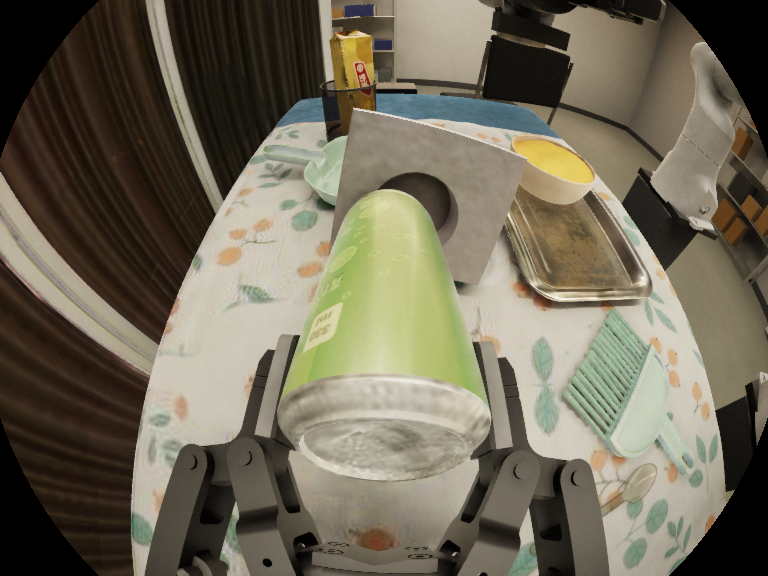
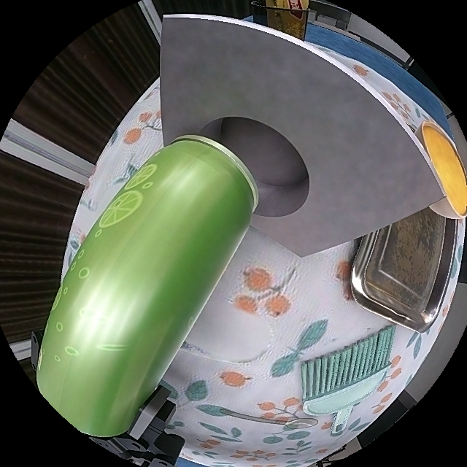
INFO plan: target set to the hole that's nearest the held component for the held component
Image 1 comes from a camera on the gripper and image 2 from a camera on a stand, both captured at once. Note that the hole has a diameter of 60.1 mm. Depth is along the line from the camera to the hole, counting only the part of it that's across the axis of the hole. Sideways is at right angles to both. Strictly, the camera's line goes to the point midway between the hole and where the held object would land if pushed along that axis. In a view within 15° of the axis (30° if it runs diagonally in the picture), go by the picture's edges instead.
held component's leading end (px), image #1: (388, 230)
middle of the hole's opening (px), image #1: (414, 216)
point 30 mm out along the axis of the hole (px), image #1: (418, 233)
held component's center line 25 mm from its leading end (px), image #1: (387, 246)
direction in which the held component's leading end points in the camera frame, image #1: [0.03, -0.57, 0.82]
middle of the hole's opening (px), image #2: (246, 175)
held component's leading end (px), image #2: (209, 180)
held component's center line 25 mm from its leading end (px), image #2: (179, 217)
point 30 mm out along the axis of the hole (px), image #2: (212, 224)
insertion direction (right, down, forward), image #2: [0.47, -0.80, 0.38]
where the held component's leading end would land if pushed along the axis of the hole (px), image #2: (215, 173)
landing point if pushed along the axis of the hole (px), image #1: (388, 226)

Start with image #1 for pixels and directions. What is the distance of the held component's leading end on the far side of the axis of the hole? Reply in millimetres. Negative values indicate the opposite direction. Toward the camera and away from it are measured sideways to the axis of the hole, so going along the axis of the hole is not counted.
5.5

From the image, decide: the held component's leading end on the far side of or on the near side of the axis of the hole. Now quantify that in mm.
far side, 5.5 mm

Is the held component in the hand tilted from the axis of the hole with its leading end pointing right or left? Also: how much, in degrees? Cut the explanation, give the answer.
right, 1°

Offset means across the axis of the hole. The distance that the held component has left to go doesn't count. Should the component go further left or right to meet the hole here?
right
